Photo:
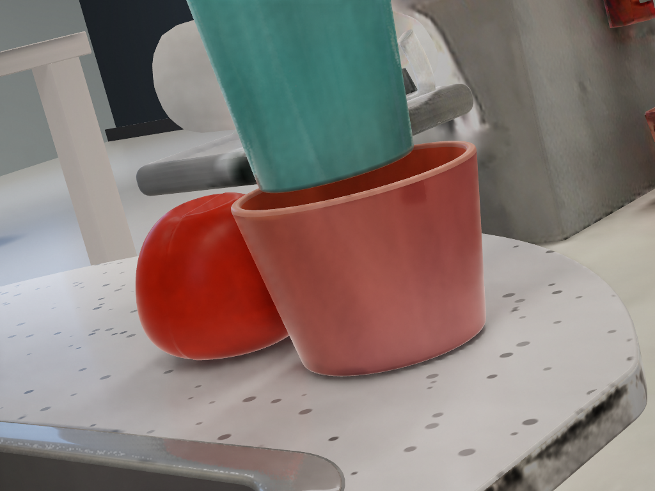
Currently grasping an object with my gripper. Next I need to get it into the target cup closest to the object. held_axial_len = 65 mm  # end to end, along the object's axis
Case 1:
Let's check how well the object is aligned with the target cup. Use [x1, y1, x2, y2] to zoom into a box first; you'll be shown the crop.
[140, 0, 540, 400]
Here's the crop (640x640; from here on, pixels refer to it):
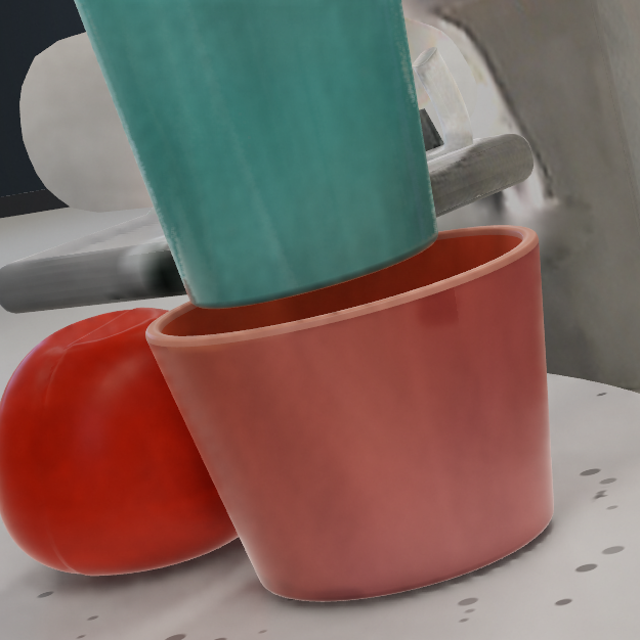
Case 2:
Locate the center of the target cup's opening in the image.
(339, 279)
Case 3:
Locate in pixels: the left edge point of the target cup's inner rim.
(157, 325)
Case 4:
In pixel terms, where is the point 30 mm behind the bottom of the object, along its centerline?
(260, 68)
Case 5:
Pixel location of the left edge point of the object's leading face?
(190, 306)
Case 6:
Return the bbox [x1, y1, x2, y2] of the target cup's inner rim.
[158, 227, 522, 334]
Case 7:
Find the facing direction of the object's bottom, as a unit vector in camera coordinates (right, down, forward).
[0.26, 0.95, 0.19]
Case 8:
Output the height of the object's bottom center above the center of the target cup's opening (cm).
0.20 cm
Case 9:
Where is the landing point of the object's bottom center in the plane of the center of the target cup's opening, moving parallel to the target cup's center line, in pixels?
(319, 286)
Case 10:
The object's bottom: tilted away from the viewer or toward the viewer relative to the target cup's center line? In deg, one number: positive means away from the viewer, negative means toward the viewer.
0
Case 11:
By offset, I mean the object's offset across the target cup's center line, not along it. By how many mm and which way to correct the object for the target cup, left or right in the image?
3.0 mm right
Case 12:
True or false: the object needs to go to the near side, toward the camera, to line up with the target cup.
False
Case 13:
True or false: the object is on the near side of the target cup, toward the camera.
True
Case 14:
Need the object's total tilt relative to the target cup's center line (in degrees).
1°
